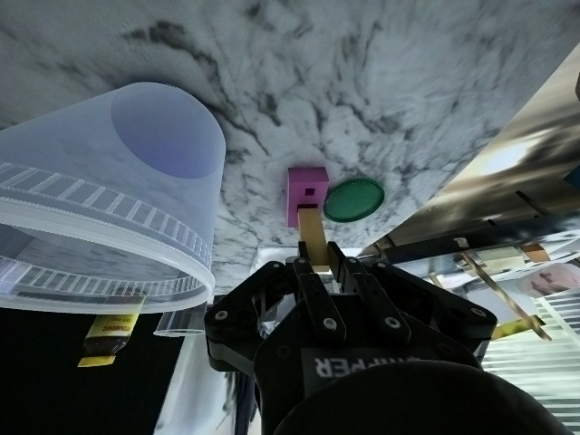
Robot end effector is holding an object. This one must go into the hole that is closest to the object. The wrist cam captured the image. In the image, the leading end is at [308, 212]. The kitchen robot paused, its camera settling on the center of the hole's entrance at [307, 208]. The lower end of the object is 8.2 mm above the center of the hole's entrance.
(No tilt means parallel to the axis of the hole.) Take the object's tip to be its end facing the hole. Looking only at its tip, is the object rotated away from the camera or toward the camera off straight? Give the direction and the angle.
Away from the camera, 3°
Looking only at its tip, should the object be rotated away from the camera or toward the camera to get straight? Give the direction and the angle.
Toward the camera, 3°
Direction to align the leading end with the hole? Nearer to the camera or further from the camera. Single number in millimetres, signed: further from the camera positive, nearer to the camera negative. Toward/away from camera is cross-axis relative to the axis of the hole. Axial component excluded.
2
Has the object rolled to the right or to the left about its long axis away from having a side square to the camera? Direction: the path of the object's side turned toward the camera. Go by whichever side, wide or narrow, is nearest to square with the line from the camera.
right
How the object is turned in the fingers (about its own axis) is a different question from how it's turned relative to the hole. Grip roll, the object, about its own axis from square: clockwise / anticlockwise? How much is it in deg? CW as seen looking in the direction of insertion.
1° anticlockwise
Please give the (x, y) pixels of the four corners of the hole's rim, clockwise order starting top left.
[297, 204], [318, 203], [316, 211], [296, 212]
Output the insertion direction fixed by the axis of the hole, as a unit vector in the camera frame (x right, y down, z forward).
[-0.07, -0.78, 0.62]
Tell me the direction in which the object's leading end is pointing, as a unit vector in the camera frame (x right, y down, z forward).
[-0.04, -0.75, 0.66]
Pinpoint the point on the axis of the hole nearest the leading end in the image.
[308, 213]
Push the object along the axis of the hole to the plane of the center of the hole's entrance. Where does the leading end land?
[307, 207]
